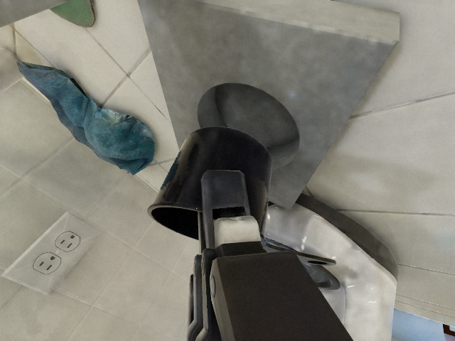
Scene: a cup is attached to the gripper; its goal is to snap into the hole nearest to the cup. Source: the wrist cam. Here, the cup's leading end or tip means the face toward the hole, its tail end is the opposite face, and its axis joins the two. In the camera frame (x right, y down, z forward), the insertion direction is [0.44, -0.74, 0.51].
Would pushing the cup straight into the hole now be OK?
No. Swing the cup's tail end 13° left, pivoting on its leading end. Move the cup 22 mm closer to the camera. Then slide it straight in.
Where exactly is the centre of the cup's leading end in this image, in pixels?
[227, 155]
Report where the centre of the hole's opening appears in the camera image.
[244, 134]
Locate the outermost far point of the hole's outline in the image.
[228, 159]
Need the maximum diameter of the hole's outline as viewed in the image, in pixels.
110 px
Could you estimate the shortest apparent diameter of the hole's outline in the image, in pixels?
76 px
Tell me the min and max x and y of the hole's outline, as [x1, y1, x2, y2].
[197, 82, 299, 170]
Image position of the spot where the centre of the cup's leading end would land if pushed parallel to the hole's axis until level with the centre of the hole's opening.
[232, 148]
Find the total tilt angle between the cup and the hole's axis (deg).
13°
